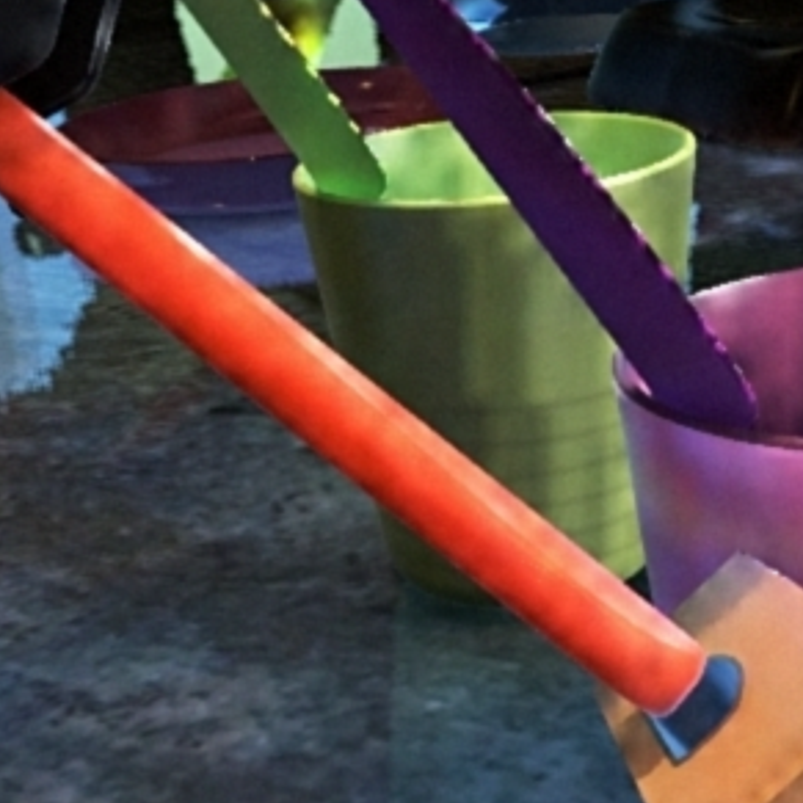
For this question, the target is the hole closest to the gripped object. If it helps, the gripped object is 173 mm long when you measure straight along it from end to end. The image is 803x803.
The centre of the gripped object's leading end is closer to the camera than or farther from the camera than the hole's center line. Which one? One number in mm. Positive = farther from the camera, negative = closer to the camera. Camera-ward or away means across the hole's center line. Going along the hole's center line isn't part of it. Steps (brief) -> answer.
Leading end at (687, 688), hole at (696, 699)
Gap along the axis ≈ 1.3 mm
Pushed straight in, it lands at (697, 699)
Its miss has a component of 0.6 px closer to the camera
Scale that way ≈ 2.6 px/mm
Offset = 0.6 / 2.6 = 0.2 mm
So: -0.2
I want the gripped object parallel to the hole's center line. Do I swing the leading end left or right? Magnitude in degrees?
8° left
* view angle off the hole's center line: 77°
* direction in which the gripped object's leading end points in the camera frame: [0.78, 0.61, 0.12]
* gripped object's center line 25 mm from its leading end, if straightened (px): (483, 473)
